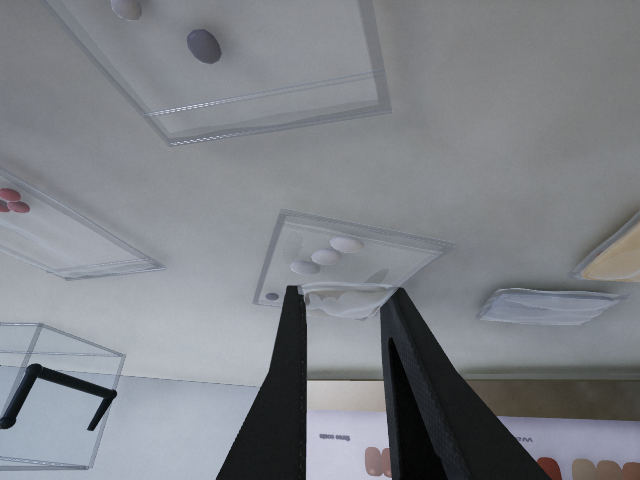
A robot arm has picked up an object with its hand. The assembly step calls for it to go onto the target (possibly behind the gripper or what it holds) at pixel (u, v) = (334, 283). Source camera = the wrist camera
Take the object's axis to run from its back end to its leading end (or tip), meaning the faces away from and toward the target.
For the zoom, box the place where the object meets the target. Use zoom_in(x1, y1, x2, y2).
zoom_in(200, 60, 580, 440)
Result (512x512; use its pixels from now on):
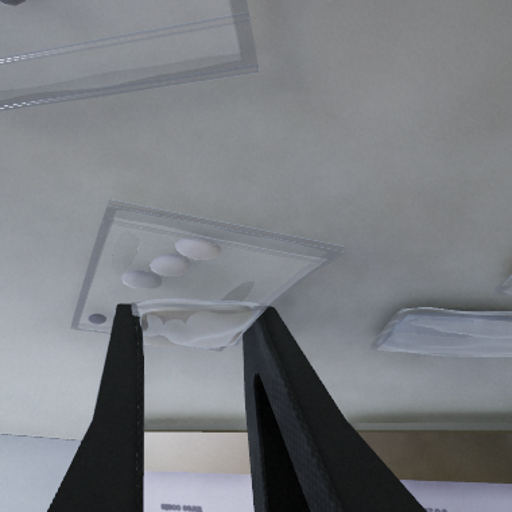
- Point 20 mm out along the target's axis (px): (175, 380)
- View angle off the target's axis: 68°
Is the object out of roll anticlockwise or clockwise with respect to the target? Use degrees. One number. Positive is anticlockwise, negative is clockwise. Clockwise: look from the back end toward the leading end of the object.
12
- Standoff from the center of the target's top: 3.8 mm
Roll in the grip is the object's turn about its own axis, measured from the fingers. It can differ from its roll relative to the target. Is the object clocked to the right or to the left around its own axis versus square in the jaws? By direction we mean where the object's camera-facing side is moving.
Left
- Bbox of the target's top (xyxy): [70, 207, 348, 354]
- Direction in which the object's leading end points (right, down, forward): [0.00, -0.93, 0.36]
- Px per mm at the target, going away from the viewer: 1.5
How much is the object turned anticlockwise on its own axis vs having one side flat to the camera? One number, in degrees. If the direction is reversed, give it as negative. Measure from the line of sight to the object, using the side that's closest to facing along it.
-4
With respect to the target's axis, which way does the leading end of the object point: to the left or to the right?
Left
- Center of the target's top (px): (180, 300)
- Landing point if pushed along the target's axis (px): (193, 300)
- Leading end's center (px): (193, 315)
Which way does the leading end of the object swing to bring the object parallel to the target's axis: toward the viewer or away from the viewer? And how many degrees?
7° away
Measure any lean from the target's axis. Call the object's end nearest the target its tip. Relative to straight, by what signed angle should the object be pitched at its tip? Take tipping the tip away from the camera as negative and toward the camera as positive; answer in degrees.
-7°
